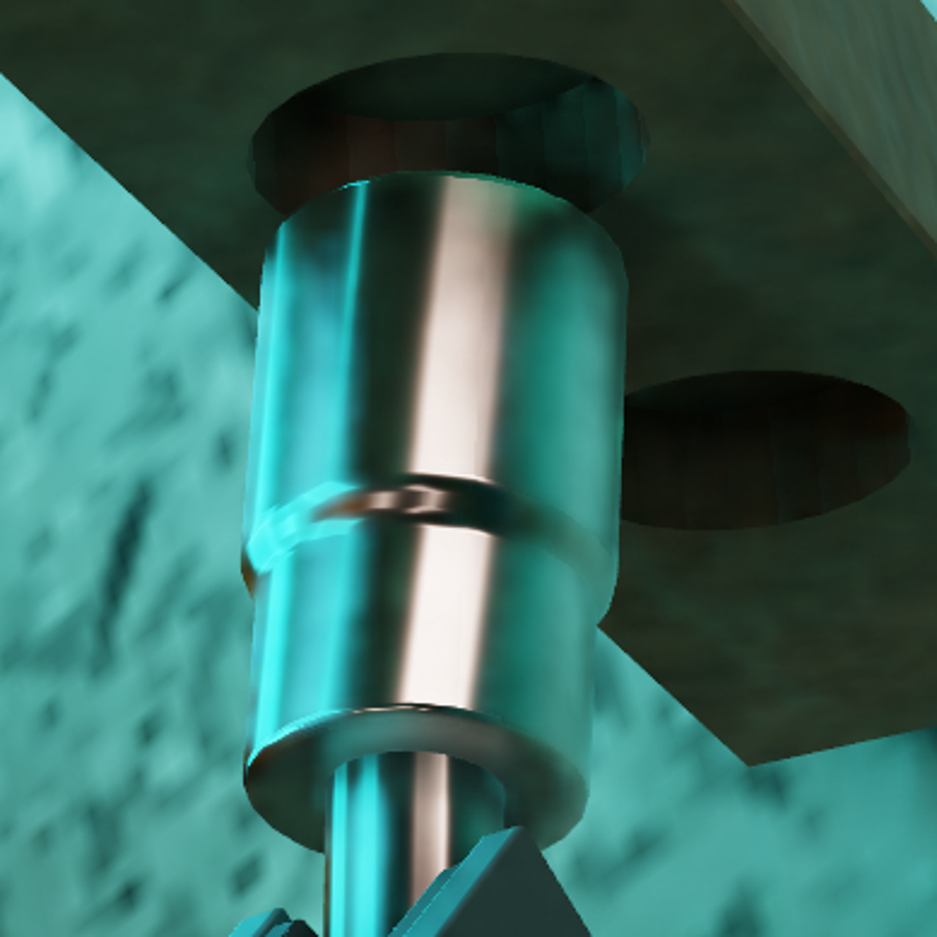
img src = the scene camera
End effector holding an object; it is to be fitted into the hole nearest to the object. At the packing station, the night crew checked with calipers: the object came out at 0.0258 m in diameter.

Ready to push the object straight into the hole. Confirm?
No. Swing the object's tail end 5.8° right and 5.4° to the far side, pivoting on its leading end. Move the object 9 mm to the near side. Then push it straight in.
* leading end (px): (445, 268)
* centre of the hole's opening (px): (448, 152)
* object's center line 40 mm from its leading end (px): (417, 767)
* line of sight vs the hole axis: 61.3°
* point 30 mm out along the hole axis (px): (473, 541)
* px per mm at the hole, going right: 14.3
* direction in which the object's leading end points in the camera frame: [0.06, -0.82, 0.57]
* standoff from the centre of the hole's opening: 4 mm
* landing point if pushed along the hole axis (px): (441, 215)
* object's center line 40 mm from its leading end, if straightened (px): (479, 790)
